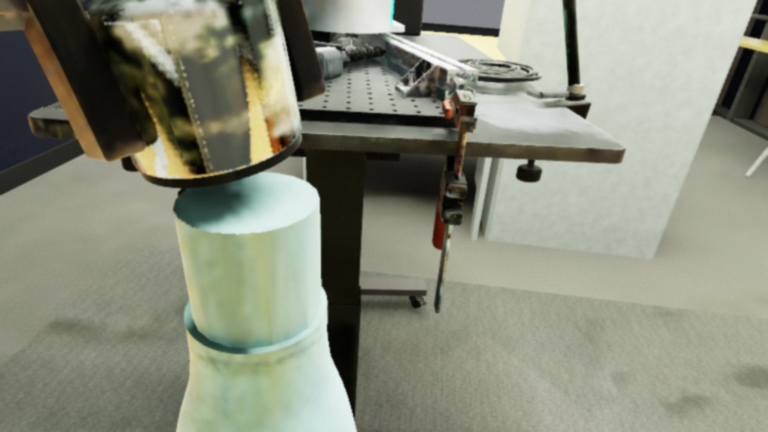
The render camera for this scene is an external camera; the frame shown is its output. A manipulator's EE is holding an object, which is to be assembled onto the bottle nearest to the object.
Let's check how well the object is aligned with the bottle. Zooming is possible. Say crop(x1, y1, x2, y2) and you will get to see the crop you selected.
crop(30, 0, 380, 350)
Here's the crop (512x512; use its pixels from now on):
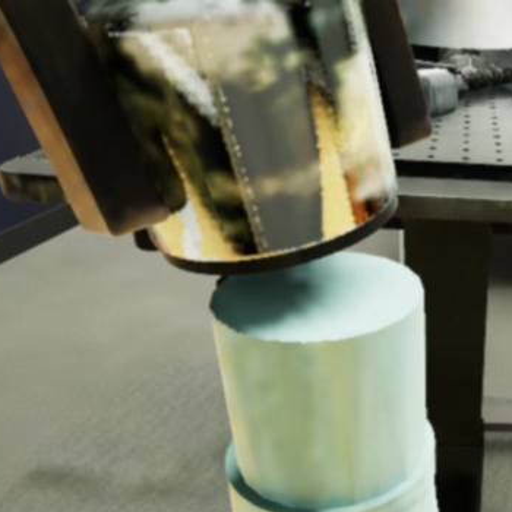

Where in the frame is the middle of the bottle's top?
(320, 289)

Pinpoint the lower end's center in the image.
(284, 220)

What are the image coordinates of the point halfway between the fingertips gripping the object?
(272, 188)

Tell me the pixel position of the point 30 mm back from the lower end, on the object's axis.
(218, 16)

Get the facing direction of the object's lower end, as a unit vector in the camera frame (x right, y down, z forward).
[0.11, 0.84, 0.54]

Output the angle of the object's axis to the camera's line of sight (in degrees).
69°

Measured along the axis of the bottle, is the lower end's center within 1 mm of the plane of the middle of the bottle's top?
No

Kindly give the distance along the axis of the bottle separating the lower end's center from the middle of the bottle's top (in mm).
9 mm

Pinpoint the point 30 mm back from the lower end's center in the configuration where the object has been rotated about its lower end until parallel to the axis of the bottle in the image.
(263, 13)

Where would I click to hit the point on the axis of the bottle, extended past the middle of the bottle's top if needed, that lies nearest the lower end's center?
(315, 236)

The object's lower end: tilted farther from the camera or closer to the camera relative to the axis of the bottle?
Farther

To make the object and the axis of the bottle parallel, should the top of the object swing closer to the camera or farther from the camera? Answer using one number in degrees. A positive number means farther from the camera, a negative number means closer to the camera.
2

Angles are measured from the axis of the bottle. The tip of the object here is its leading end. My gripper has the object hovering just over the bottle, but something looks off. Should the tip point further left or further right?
Further left.

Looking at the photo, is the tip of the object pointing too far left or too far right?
It's pointing too far right.

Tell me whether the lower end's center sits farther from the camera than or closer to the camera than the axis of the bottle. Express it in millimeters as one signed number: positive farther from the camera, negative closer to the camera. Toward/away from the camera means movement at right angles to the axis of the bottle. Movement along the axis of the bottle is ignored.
8

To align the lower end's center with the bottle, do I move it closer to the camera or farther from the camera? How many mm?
Closer, 8 mm

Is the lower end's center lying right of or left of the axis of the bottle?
Left
